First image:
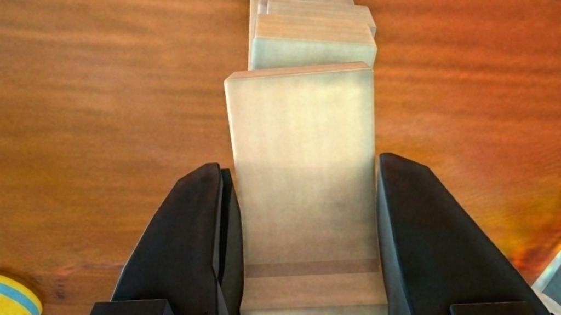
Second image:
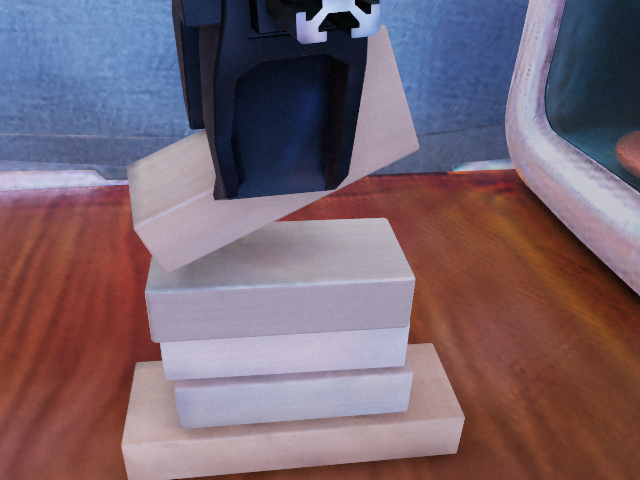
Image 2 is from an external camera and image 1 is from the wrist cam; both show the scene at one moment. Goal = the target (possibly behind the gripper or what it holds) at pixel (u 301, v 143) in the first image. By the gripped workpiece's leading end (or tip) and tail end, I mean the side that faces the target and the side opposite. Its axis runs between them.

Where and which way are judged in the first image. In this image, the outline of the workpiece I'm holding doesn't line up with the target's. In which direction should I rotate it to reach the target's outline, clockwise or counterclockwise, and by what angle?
Clockwise, 10.2°.
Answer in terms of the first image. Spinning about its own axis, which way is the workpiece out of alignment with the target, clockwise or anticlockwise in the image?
It's out anticlockwise.
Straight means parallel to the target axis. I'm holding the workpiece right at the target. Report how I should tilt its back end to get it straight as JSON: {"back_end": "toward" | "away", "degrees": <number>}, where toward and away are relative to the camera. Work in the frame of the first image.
{"back_end": "away", "degrees": 22.5}
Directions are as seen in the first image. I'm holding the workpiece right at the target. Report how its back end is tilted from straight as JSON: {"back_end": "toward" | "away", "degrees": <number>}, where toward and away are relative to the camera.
{"back_end": "toward", "degrees": 22.5}
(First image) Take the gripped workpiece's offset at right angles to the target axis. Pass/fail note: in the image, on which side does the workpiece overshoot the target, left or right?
Right
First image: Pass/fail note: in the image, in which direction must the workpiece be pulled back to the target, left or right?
Left
